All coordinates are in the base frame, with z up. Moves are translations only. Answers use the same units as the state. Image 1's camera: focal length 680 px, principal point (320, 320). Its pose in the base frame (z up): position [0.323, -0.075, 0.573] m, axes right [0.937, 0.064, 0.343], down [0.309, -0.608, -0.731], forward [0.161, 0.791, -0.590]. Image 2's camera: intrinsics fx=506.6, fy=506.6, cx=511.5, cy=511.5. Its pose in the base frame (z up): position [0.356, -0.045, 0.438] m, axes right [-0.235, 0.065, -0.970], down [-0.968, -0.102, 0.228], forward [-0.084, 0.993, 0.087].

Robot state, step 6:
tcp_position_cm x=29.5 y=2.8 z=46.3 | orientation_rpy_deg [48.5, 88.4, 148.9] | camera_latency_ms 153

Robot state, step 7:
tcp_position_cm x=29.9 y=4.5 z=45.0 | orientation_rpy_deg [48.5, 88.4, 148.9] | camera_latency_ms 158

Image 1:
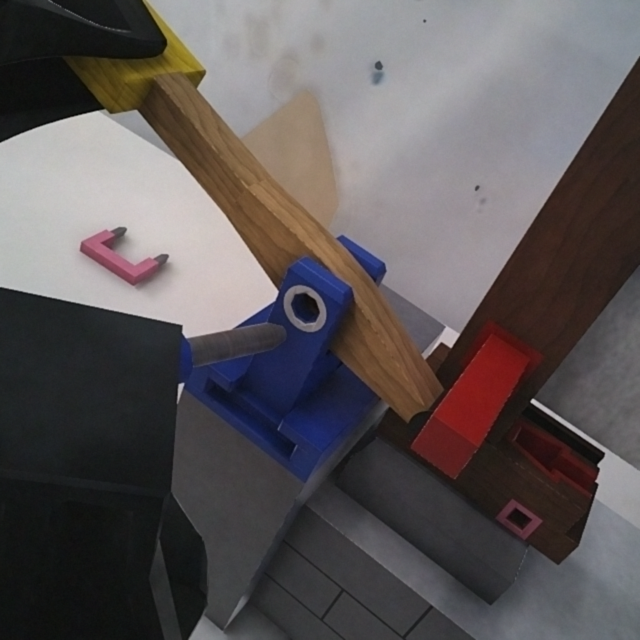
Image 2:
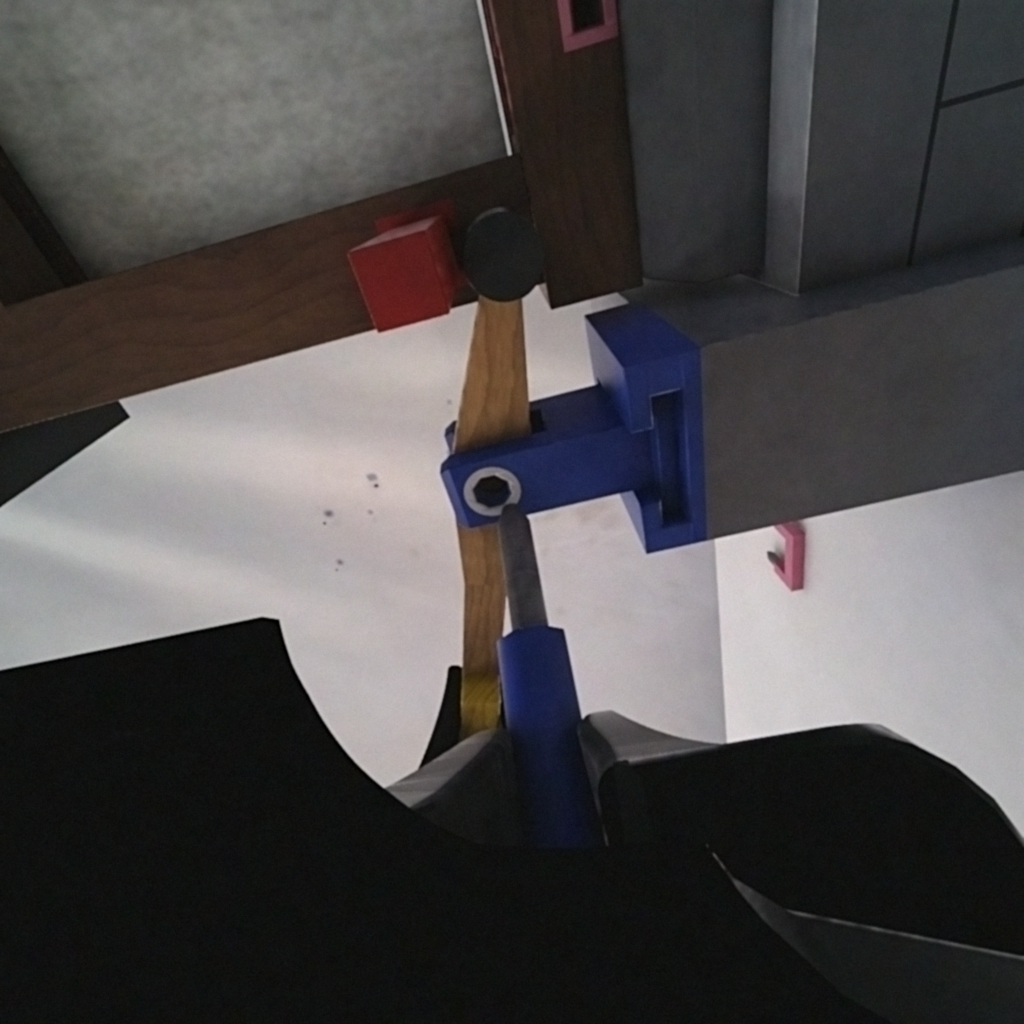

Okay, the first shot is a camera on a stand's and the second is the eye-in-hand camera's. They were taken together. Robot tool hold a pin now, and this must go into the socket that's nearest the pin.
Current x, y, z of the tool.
x=29.9 y=4.5 z=45.0
